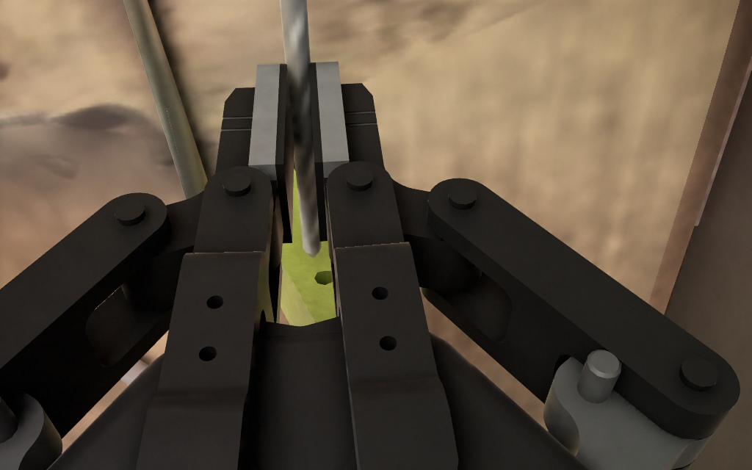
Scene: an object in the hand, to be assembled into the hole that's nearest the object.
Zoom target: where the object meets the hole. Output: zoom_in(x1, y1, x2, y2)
zoom_in(260, 160, 400, 300)
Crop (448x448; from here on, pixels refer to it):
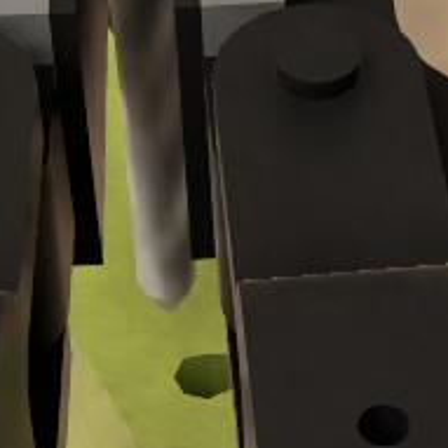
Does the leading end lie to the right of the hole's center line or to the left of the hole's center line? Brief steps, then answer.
Leading end at x=169, y=303, hole at x=207, y=373
Gap along the axis ≈ 9.5 mm
Pushed straight in, it lands at x=183, y=375
Its miss has a component of 23.5 px to the left
Scale that way ≈ 10.96 px/mm
Offset = 23.5 / 10.96 = 2.1 mm
Final answer: left
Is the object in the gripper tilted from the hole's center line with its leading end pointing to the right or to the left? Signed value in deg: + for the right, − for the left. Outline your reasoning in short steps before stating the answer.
Leading end at x=169, y=303
30 mm back along its center line: x=148, y=40
If it were straight, that would be at x=115, y=43
The difference has a component of 32.5 px to the right
At about 12.63 px/mm, that's 32.5 / 12.63 = 2.6 mm
Its tail end leans asin(2.6 / 30) = 5° that way, so its leading end points to the left
Final answer: -5
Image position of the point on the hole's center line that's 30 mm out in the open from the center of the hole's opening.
x=160, y=130
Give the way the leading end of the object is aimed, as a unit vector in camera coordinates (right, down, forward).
[-0.01, 0.72, 0.70]
